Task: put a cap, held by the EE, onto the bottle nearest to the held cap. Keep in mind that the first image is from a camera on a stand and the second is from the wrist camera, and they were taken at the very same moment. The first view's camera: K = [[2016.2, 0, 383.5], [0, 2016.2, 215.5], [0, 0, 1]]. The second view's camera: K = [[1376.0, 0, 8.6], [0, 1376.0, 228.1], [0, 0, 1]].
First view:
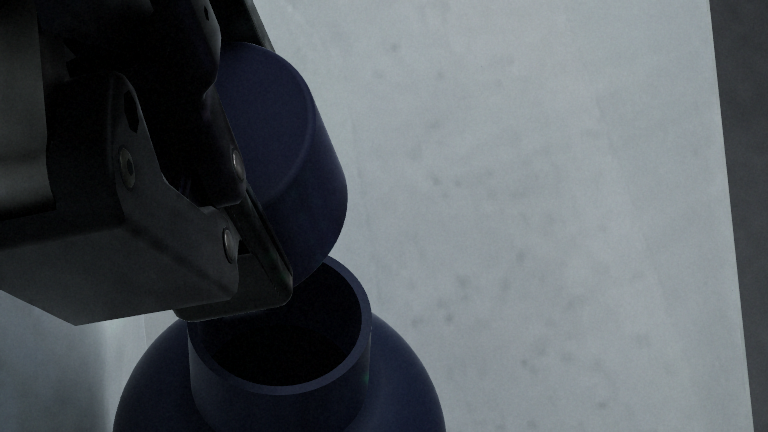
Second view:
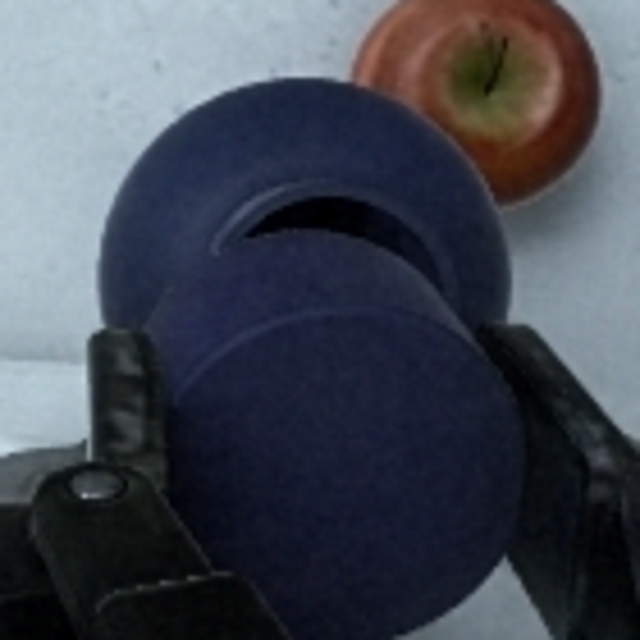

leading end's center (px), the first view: (240, 214)
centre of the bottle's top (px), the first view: (279, 317)
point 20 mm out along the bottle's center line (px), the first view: (279, 256)
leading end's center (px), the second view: (294, 384)
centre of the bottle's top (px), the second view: (329, 308)
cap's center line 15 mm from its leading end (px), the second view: (316, 436)
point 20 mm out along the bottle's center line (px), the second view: (347, 325)
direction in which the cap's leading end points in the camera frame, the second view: [0.03, -0.30, 0.95]
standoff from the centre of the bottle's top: 24.0 mm
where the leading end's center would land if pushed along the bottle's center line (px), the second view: (280, 358)
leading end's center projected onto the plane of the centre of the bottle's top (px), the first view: (242, 289)
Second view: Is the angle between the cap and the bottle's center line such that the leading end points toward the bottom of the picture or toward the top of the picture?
up
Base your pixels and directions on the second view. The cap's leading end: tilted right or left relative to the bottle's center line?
left
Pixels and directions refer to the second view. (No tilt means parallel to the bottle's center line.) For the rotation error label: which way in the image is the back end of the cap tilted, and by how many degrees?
Right, 5°
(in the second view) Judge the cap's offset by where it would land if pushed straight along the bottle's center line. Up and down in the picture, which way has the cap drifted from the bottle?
Down
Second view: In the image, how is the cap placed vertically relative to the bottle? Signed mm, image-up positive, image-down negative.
-7.3 mm
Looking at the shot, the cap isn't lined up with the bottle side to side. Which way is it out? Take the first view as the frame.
Left
